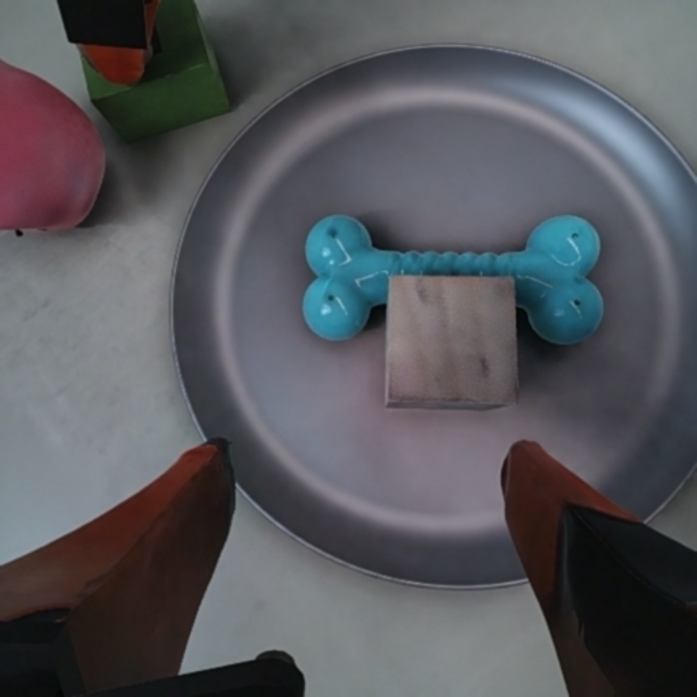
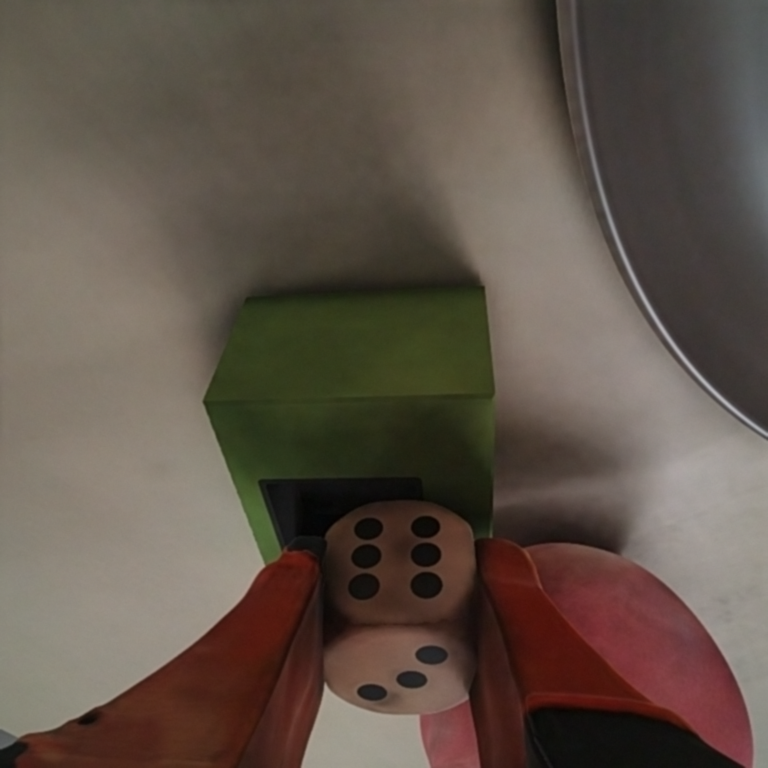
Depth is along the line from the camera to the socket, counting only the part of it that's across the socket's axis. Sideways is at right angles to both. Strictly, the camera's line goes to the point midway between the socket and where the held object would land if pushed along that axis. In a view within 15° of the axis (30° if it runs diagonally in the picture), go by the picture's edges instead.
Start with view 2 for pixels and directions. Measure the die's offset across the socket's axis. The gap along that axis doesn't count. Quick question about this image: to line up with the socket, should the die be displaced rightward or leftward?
It should be displaced leftward.

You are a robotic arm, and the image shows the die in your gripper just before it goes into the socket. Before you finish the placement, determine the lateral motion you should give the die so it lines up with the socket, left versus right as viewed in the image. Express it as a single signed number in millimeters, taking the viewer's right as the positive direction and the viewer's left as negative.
-12 mm

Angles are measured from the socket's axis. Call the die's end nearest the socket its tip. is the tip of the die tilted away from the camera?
yes

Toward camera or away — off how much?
1 mm toward the camera.
